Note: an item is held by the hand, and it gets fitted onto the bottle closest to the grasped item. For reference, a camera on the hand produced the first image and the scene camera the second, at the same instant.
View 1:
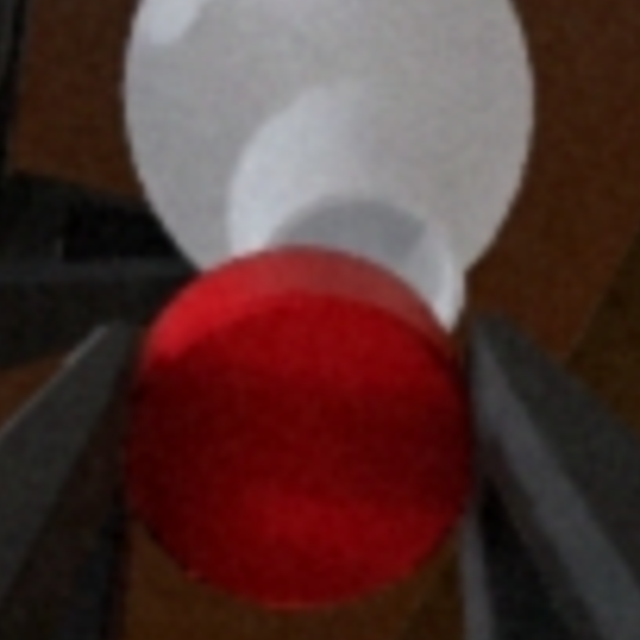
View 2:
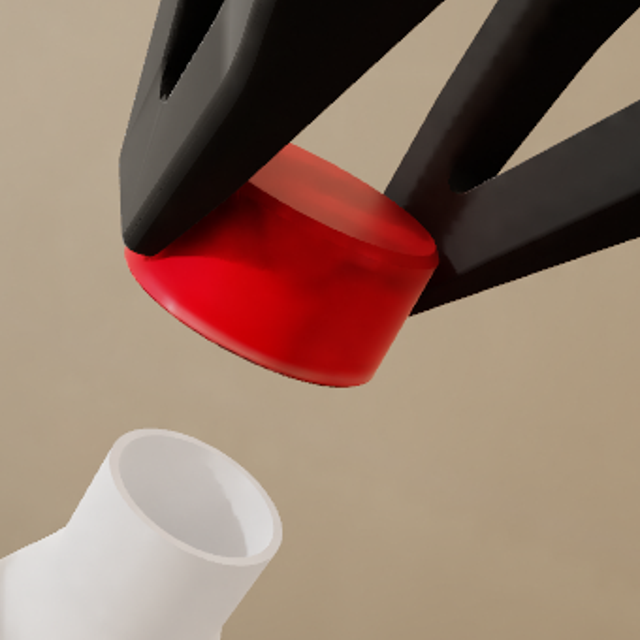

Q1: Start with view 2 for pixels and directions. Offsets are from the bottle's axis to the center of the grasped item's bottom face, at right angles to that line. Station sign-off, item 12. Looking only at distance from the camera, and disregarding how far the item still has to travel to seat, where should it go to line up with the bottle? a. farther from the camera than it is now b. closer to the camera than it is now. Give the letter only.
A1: a
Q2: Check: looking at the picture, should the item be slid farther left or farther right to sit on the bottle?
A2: Farther right
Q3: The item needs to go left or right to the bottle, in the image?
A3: Right
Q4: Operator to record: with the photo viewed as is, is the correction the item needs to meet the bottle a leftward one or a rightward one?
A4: Rightward
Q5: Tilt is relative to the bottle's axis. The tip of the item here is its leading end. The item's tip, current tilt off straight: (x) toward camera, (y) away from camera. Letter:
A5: x
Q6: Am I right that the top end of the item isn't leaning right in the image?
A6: Yes
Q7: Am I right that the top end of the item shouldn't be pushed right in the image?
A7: No
